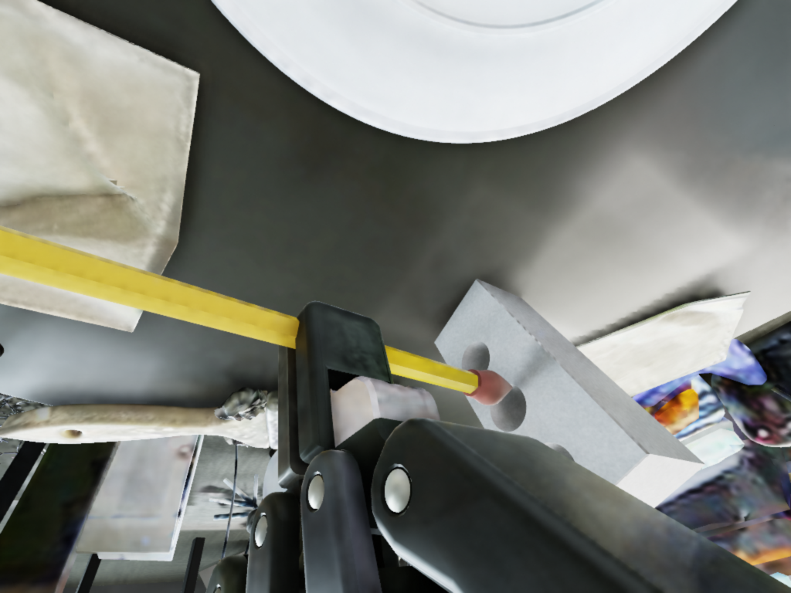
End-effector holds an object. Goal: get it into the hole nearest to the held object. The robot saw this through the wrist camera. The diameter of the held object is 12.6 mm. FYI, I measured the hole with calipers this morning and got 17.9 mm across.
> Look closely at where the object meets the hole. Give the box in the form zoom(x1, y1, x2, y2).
zoom(420, 320, 570, 470)
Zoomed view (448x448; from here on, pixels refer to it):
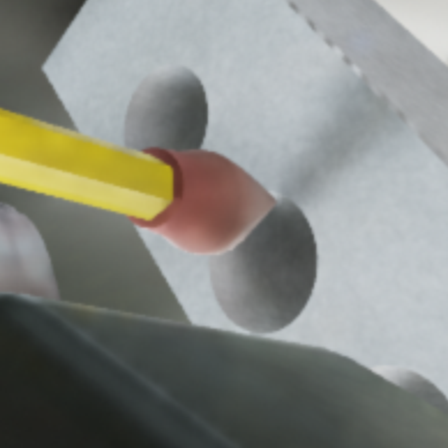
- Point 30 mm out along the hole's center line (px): [78, 219]
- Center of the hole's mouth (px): [260, 260]
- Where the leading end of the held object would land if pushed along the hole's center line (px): [267, 220]

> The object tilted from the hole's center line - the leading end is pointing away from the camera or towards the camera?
Away
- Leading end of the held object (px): [255, 217]
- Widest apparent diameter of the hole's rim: 143 px
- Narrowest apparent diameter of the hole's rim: 108 px
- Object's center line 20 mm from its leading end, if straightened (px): [138, 187]
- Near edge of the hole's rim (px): [316, 275]

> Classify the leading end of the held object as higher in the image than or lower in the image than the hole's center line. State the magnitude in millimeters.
5 mm higher

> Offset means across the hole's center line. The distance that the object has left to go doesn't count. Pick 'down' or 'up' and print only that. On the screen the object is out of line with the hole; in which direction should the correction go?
down
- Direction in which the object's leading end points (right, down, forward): [0.76, 0.32, 0.57]
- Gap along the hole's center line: 2 mm

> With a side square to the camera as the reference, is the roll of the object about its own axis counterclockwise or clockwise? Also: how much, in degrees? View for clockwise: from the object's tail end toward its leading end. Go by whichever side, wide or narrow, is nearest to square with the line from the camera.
33° clockwise
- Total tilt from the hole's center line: 9°
